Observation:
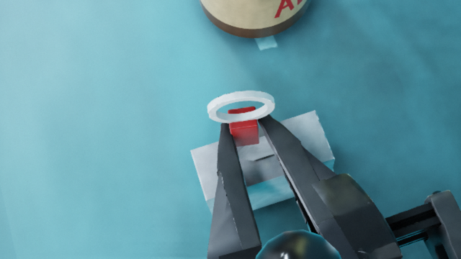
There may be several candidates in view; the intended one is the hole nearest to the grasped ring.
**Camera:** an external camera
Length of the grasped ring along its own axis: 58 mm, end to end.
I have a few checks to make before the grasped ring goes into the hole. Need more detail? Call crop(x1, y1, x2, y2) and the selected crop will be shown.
crop(170, 40, 310, 180)
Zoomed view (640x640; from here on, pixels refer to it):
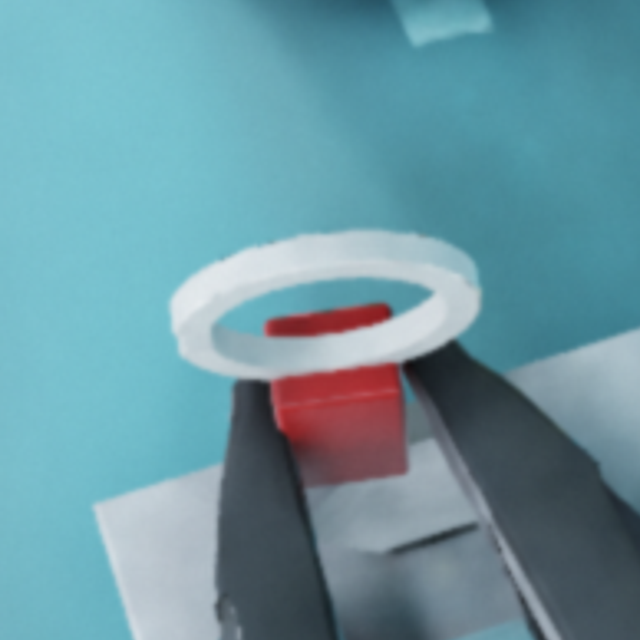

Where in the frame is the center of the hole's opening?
(434, 490)

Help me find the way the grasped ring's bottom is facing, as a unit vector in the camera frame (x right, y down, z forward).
[0.07, 0.33, 0.94]

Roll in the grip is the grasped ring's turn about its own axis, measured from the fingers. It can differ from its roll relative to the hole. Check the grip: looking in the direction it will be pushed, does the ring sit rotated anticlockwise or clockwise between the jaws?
It sits rotated clockwise between the jaws.

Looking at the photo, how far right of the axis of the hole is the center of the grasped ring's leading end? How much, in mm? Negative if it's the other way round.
-9

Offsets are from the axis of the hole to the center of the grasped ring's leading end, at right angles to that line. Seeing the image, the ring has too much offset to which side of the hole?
The left

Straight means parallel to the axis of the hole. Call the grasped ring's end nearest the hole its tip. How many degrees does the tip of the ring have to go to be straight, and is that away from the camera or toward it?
1.5°, toward the camera

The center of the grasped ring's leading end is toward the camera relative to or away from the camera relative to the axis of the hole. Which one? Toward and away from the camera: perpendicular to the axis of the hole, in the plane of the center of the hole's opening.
away
